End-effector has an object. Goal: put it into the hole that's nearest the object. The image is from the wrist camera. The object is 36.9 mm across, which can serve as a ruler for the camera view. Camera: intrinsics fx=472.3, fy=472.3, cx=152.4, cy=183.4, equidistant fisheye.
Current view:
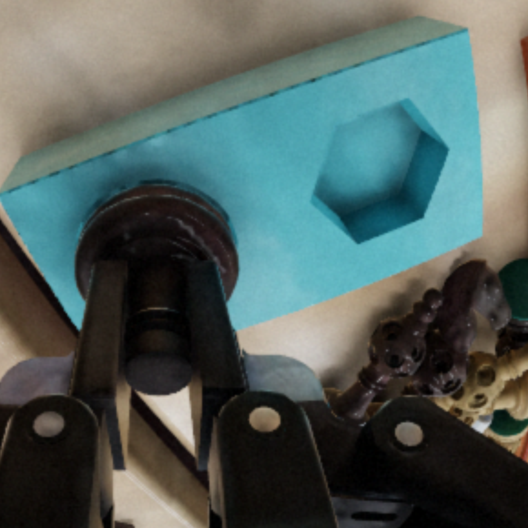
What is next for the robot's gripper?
Shift the object 0.0025 m farther from the camera. Then slide it straight in.
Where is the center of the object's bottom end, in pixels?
[156, 252]
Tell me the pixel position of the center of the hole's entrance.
[156, 255]
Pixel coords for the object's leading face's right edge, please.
[233, 249]
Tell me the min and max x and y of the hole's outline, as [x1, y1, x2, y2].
[75, 179, 237, 317]
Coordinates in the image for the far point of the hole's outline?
[157, 317]
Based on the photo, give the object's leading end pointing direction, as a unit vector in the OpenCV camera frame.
[0.00, -0.43, 0.90]
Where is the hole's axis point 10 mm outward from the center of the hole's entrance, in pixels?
[156, 279]
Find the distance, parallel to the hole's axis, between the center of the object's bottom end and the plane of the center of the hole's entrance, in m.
0.0024 m
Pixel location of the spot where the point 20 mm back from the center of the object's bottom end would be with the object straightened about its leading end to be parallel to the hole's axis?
[157, 307]
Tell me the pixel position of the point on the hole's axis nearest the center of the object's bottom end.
[156, 260]
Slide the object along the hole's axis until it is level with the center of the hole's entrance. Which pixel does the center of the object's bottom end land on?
[156, 246]
